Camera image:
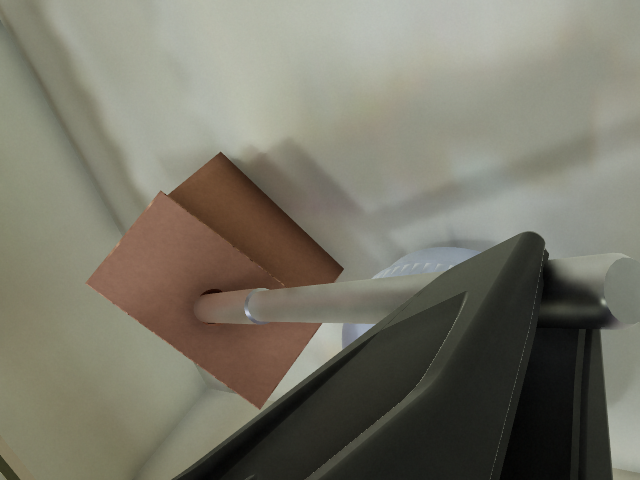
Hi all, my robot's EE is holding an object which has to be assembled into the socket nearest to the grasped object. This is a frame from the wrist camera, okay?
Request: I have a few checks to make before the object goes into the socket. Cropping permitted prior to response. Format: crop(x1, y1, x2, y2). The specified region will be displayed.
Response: crop(160, 260, 260, 360)
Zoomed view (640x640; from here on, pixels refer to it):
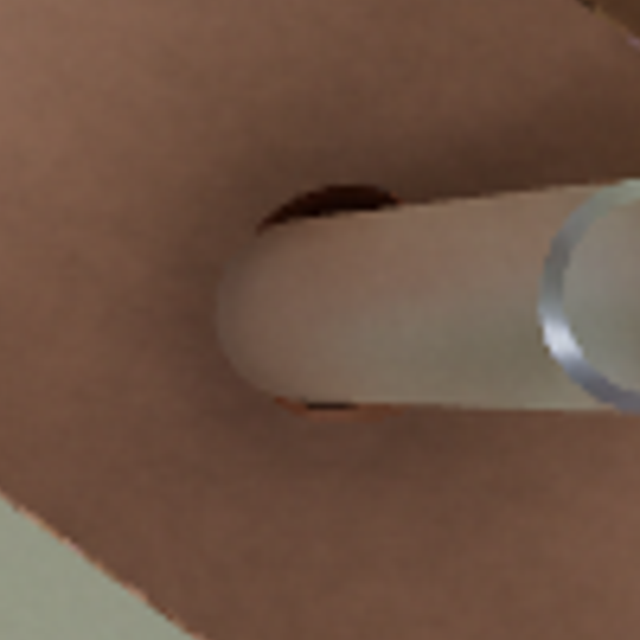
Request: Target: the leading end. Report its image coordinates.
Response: (303, 310)
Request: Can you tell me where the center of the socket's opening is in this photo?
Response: (349, 305)
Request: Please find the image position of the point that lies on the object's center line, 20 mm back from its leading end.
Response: (422, 305)
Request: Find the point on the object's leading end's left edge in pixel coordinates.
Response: (214, 310)
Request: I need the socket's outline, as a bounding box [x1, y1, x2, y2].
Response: [227, 185, 469, 425]
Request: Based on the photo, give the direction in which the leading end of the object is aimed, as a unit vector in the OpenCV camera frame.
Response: [-0.40, 0.10, 0.91]
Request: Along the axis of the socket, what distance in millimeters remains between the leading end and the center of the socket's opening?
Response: Unclear when looking along the axis: probably 0 to 9 mm. A look from the side would settle it.
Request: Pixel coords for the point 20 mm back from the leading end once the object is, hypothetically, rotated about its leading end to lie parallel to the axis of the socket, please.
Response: (331, 332)
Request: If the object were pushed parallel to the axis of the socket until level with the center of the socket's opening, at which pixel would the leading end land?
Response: (302, 309)
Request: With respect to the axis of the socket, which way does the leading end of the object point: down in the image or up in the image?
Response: Down
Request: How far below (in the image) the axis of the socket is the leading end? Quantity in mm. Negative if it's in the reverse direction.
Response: 0.2
